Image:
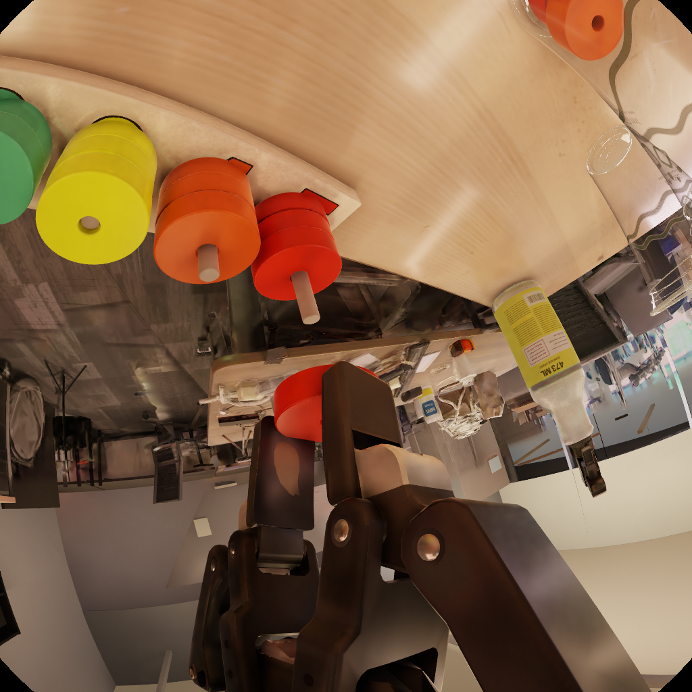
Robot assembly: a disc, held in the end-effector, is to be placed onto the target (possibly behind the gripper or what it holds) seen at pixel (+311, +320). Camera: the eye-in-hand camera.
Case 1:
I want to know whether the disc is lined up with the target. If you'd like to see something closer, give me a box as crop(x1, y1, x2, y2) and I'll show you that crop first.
crop(230, 260, 410, 440)
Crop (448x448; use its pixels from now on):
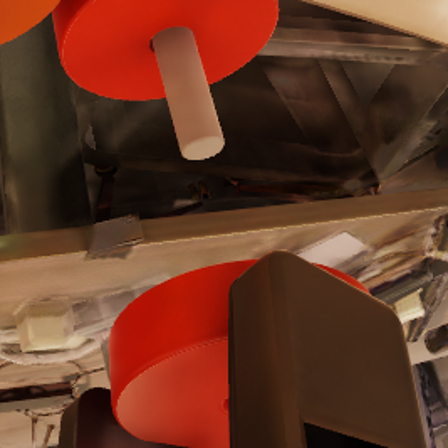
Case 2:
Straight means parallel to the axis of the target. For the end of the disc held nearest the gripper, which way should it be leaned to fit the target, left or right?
right
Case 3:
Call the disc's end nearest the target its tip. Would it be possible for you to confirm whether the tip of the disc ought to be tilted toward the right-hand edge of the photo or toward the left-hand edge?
It ought to be tilted toward the left-hand edge.
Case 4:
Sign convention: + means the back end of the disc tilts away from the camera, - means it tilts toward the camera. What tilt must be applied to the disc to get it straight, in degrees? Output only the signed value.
+16
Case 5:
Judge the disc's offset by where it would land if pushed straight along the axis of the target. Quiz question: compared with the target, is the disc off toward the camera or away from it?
Toward it
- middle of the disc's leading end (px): [243, 334]
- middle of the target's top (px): [203, 150]
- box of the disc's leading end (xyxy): [109, 256, 374, 393]
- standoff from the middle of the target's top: 29.4 mm
